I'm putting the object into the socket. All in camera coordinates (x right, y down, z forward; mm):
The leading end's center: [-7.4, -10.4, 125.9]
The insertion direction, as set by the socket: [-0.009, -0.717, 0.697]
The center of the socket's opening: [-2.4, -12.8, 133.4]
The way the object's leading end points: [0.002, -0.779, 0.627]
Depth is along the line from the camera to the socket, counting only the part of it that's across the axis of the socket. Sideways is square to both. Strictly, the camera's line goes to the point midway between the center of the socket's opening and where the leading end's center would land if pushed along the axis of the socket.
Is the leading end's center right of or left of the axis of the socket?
Left
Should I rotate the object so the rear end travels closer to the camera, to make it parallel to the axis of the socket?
Yes
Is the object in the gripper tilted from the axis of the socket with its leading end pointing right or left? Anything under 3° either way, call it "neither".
neither
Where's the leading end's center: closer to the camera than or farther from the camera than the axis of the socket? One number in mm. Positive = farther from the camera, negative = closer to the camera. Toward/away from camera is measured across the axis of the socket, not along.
-3.4
